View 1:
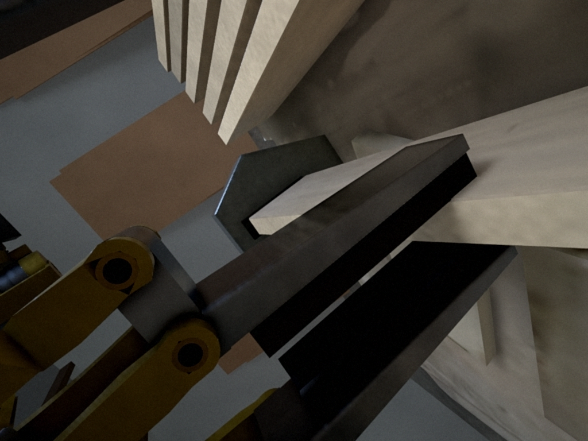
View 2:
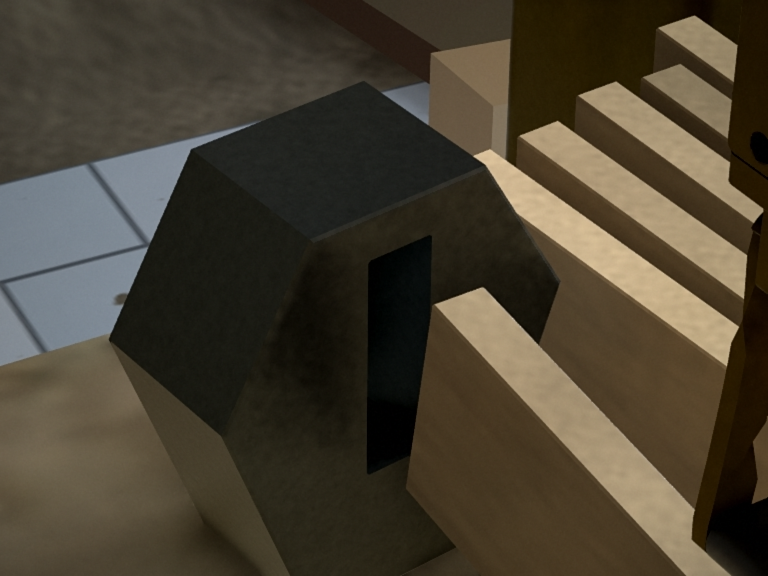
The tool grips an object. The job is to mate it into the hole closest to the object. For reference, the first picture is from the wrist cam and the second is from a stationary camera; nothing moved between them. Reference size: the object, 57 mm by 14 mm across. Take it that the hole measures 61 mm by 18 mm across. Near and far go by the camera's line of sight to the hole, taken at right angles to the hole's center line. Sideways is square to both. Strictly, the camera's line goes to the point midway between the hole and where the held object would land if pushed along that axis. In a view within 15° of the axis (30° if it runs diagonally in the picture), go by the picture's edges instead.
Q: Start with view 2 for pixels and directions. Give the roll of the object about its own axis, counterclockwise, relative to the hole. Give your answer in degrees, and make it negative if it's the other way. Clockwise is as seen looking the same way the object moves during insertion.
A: -1
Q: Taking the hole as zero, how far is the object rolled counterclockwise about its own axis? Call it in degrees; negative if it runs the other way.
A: -1
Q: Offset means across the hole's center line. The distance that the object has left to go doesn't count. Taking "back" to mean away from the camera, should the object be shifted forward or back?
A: forward
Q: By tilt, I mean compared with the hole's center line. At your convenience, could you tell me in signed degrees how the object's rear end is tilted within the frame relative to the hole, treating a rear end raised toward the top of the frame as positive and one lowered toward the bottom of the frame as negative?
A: -8°
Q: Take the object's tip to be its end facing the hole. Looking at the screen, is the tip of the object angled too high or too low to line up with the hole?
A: Too high
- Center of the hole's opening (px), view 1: (278, 207)
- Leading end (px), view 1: (283, 203)
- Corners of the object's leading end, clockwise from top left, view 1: (248, 218), (306, 175), (315, 190), (259, 234)
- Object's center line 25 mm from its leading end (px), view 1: (299, 201)
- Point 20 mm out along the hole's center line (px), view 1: (286, 205)
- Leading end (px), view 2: (442, 389)
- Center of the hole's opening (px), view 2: (398, 357)
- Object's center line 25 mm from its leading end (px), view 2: (505, 458)
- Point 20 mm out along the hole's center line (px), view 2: (453, 400)
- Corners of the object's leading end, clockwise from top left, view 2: (430, 303), (483, 285), (454, 469), (404, 488)
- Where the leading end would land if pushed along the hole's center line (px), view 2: (403, 358)
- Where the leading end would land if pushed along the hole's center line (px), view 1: (278, 204)
